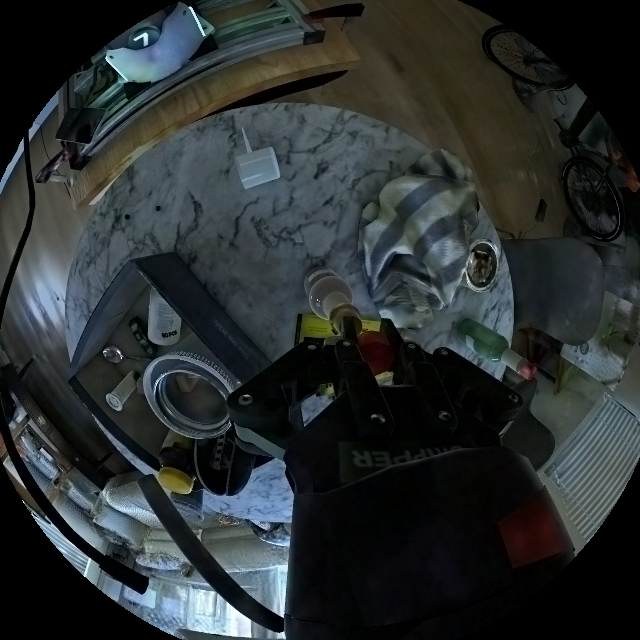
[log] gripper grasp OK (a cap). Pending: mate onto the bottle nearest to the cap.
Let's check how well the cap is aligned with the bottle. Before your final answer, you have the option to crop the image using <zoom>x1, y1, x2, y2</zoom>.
<zoom>310, 310, 410, 410</zoom>
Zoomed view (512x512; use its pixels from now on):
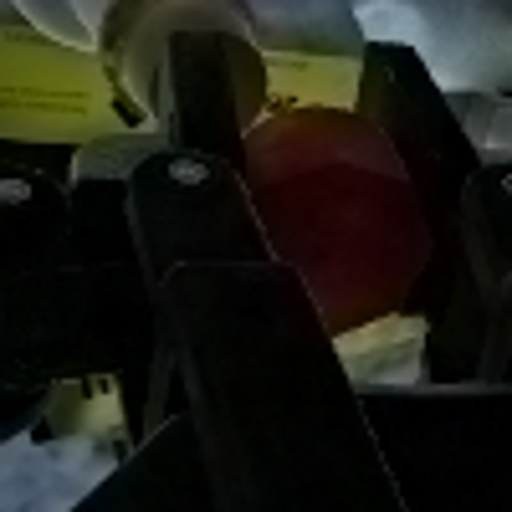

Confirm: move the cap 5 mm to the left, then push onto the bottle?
No. Tilt the cap's rear end 8° to the right and 3° toward the top of the picture, pivoting on its leading end. Then make that move, and push it straight on.
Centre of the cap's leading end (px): (310, 191)
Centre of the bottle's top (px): (209, 90)
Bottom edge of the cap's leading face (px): (301, 273)
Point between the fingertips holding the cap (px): (282, 96)
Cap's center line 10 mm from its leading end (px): (325, 233)
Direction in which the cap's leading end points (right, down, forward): [0.01, -0.38, 0.92]
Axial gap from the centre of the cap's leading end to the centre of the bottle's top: 34 mm
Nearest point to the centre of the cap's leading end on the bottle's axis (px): (276, 191)
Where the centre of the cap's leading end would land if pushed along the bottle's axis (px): (239, 91)
